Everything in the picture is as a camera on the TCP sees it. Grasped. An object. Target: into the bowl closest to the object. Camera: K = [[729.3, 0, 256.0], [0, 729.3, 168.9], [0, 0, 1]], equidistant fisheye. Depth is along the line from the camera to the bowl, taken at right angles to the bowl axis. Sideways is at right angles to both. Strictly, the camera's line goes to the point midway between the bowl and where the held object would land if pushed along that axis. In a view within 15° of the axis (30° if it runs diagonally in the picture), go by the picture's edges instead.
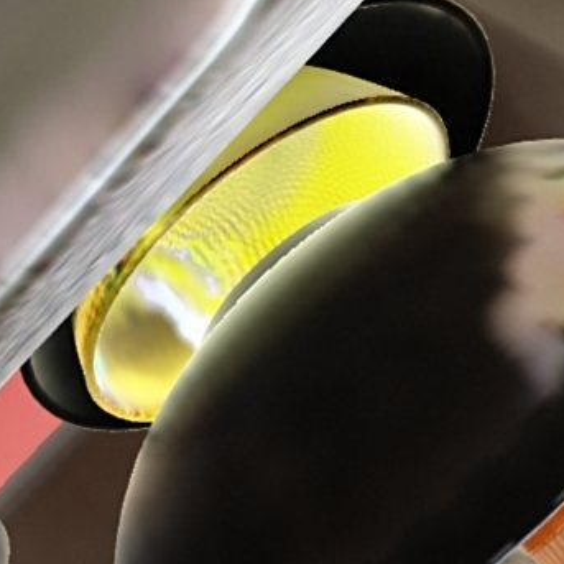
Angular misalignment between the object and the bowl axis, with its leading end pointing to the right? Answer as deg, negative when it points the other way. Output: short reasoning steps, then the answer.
Leading end at [303, 300]
50 mm back along its center line: [446, 453]
If it were straight, that would be at [442, 456]
The difference has a component of 5.1 px to the right
At about 4.62 px/mm, that's 5.1 / 4.62 = 1.1 mm
Its rear end leans asin(1.1 / 50) = 1° that way, so its leading end points to the left
=> -1

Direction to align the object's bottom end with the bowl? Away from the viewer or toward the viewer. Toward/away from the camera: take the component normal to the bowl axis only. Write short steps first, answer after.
Leading end at [303, 300], bowl at [283, 279]
Gap along the axis ≈ 10.5 mm
Pushed straight in, it lands at [277, 271]
Its miss has a component of 9.5 px toward the viewer
Scale that way ≈ 1.71 px/mm
Offset = 9.5 / 1.71 = 5.6 mm
=> Away
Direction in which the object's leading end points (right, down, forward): [-0.60, -0.60, 0.54]
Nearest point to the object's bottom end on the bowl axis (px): [308, 308]
